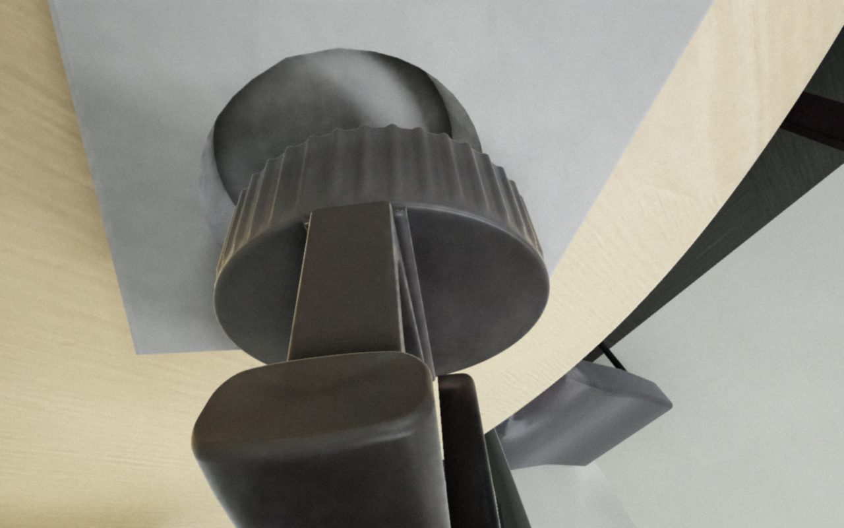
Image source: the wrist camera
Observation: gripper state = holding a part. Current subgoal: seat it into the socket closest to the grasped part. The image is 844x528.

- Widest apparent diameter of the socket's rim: 286 px
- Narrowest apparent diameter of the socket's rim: 255 px
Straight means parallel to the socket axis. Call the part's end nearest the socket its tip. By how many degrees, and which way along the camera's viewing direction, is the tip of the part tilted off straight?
9° toward the camera
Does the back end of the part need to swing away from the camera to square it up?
No
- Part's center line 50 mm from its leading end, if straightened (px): (459, 450)
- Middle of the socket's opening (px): (356, 204)
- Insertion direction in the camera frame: [-0.28, -0.62, 0.73]
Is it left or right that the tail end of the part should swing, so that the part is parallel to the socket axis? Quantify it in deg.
Right, 12°
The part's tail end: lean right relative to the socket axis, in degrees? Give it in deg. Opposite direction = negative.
-12
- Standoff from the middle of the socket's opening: 13.3 mm
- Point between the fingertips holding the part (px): (397, 409)
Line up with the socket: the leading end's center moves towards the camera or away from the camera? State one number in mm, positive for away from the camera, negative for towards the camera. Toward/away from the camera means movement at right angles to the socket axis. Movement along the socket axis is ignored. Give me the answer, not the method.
-7.0
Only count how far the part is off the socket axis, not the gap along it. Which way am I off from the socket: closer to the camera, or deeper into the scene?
Deeper into the scene.
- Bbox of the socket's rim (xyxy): [200, 49, 484, 304]
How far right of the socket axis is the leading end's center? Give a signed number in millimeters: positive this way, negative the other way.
3.3
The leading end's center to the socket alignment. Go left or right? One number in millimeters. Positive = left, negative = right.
3.3
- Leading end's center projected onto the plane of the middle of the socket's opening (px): (376, 221)
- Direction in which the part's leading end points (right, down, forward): [-0.10, -0.78, 0.62]
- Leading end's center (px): (386, 250)
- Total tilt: 16°
